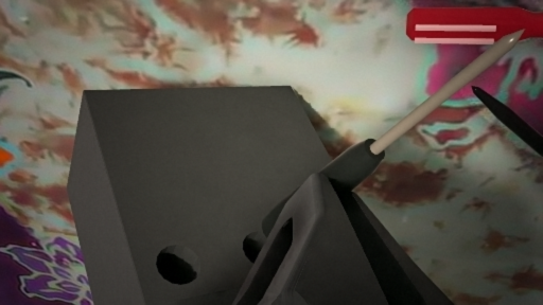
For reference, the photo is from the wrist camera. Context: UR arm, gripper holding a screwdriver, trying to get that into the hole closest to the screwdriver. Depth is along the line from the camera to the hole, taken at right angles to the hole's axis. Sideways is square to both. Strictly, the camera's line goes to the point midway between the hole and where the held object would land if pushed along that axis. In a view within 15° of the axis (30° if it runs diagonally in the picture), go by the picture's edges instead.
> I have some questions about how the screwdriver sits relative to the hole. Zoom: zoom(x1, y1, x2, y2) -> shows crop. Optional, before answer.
zoom(220, 180, 330, 290)
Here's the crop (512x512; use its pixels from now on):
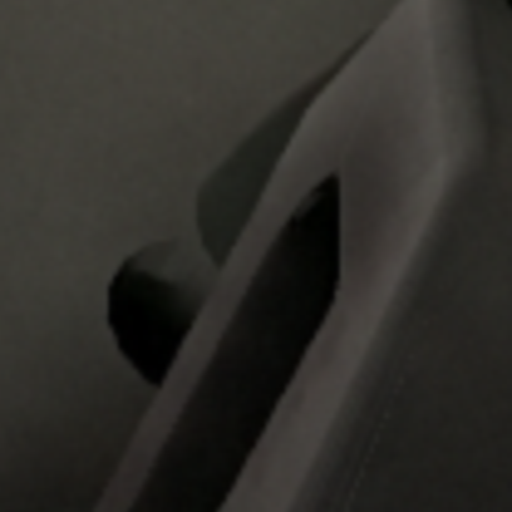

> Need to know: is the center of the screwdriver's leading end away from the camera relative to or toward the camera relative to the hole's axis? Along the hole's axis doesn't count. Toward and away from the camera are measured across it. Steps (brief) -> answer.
Leading end at [246, 238], hole at [199, 320]
Gap along the axis ≈ 12.0 mm
Pushed straight in, it lands at [184, 337]
Its miss has a component of 22.4 px toward the camera
Scale that way ≈ 12.02 px/mm
Offset = 22.4 / 12.02 = 1.9 mm
So: Toward

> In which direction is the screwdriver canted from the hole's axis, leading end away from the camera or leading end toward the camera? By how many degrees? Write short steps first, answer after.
If it were straight, the screwdriver would be seen about 40° from end-on
It's seen about 38° from end-on
Its tail end leans 40 - 38 = 2° toward the camera, so its leading end points away from the camera
So: Away, 2 degrees

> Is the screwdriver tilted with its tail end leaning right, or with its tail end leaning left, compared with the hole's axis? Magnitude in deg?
Right, 12 degrees

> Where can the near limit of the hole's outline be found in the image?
[156, 388]

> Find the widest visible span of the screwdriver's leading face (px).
137 px

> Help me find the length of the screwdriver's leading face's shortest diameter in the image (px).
106 px

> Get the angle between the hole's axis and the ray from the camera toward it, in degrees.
38 degrees

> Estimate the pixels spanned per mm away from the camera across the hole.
11.9
